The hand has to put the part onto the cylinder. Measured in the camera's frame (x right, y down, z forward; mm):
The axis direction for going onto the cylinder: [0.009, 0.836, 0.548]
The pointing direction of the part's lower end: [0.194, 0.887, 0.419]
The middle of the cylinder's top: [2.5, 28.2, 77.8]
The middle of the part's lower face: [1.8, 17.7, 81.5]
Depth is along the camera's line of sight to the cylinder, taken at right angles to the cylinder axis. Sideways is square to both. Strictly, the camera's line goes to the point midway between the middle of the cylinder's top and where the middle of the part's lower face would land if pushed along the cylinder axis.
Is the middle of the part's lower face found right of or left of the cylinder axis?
Left

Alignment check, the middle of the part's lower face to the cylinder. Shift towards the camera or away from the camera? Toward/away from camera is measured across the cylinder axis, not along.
Towards

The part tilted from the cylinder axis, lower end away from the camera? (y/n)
No

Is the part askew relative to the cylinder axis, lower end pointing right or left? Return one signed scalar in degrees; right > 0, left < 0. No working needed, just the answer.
11
